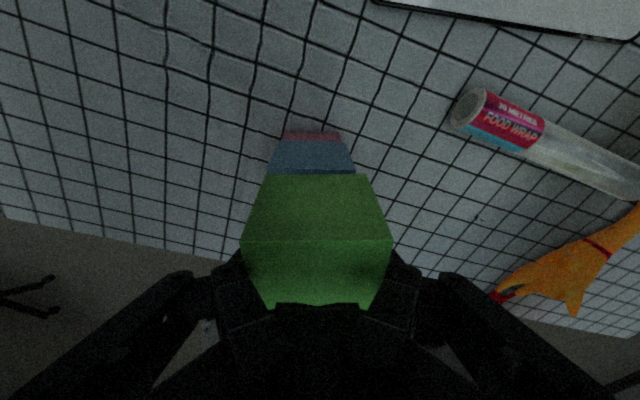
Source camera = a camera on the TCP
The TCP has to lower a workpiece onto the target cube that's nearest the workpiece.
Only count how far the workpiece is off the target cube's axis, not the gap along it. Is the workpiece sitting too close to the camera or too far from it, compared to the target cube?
Too close
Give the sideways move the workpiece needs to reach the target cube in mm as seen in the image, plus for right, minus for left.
-5.0 mm
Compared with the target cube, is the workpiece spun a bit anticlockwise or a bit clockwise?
anticlockwise
